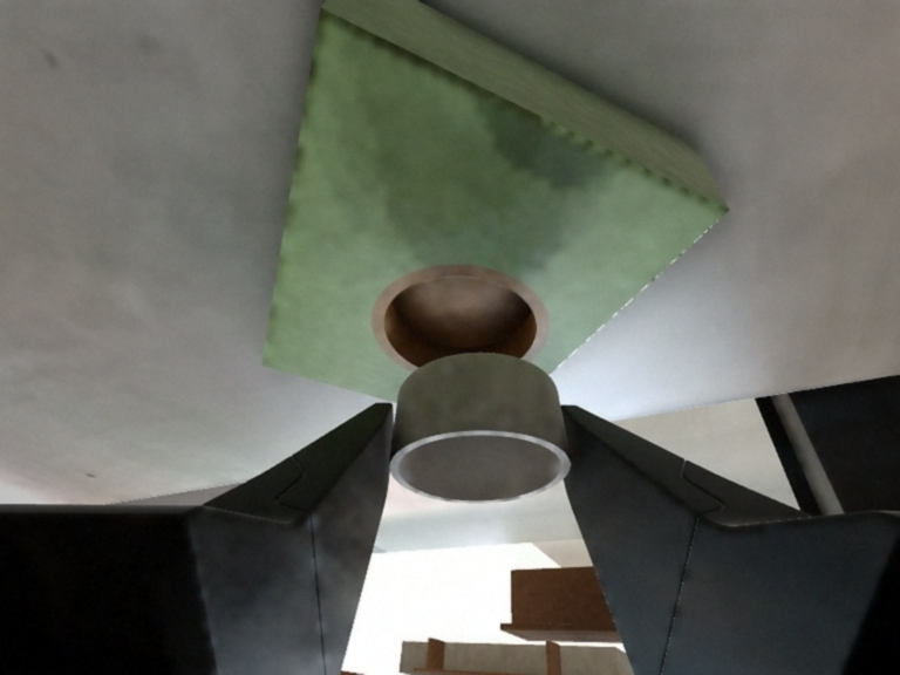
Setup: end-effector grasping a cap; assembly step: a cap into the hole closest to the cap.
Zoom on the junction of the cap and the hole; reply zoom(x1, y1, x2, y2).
zoom(300, 180, 670, 550)
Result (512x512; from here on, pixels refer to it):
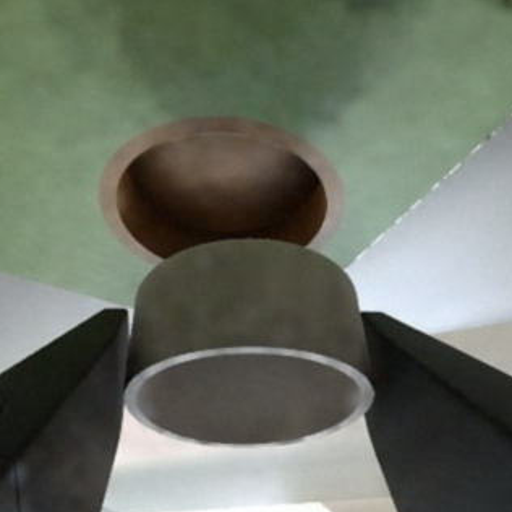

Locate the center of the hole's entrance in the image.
[221, 212]

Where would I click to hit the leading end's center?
[245, 297]

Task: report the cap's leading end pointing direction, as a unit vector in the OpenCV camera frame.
[0.02, -0.78, 0.62]

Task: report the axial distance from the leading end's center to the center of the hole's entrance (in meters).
0.0192

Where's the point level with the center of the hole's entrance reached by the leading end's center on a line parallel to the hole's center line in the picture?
[248, 213]

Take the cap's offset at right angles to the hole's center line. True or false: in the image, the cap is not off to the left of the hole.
True

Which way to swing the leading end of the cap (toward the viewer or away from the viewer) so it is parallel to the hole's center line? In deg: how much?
1.1 deg away

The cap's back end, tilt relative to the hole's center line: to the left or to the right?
right

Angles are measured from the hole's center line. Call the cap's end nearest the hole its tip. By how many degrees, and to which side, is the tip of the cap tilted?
3.3° to the left
